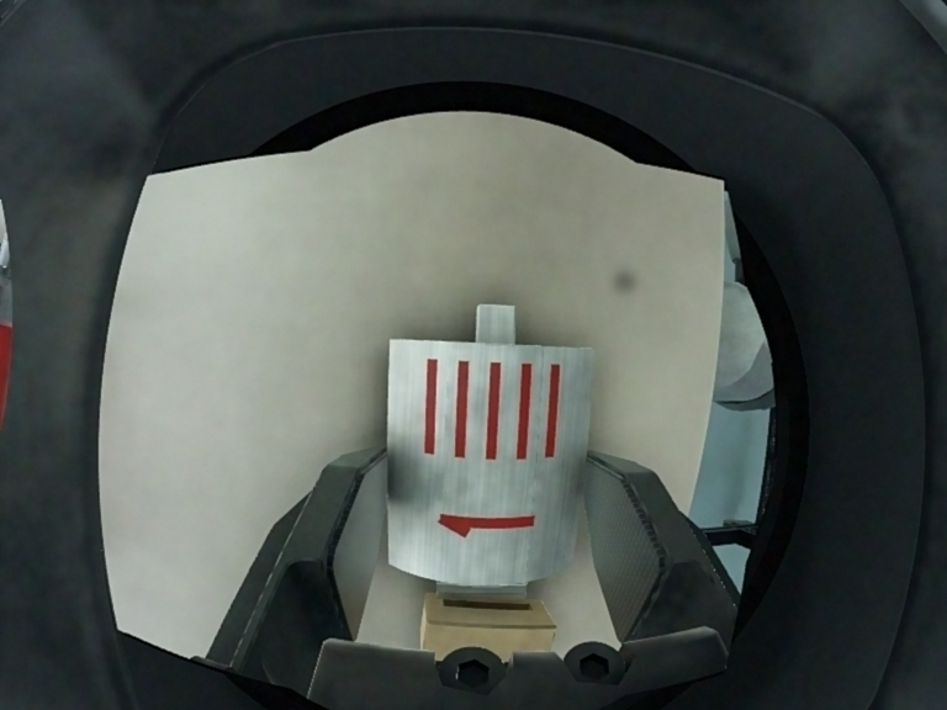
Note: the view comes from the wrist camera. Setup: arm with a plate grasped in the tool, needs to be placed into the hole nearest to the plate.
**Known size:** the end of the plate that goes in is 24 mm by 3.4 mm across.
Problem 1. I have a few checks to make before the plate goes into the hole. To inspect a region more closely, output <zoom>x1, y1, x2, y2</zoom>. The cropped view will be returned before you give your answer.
<zoom>310, 270, 740, 700</zoom>
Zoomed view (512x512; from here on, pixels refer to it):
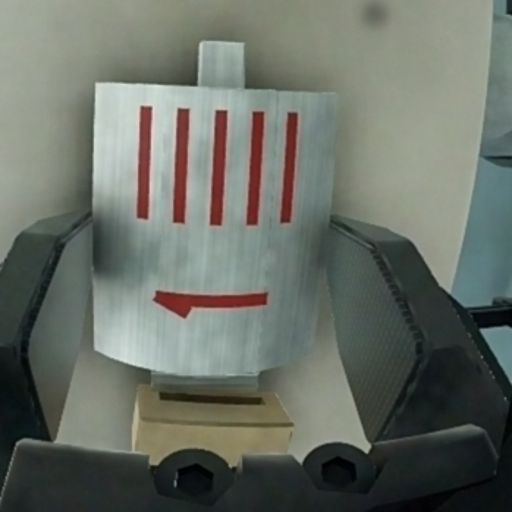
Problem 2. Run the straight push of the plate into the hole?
Not yet. Swing the plate's back end 5.0° right and 7.8° away from the camera, pivoting on its leading end. Turn it 4.2° counterclockwise, as seen from its back end. Shift the plate 2 mm right. Then push it straight in.
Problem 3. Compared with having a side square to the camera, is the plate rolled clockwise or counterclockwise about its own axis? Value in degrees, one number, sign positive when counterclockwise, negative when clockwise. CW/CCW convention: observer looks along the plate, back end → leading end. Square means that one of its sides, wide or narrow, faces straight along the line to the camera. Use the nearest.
+4.9
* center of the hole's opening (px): [212, 399]
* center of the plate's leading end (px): [203, 389]
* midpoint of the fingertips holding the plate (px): [210, 223]
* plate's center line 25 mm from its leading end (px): [209, 294]
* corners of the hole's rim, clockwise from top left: [159, 391], [261, 397], [264, 405], [160, 399]
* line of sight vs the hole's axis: 61.3°
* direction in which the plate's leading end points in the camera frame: [-0.04, 1.00, 0.03]
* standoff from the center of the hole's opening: 2 mm
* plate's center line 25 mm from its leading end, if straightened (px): [221, 290]
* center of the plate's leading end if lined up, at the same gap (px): [214, 391]
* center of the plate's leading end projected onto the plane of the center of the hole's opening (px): [202, 397]
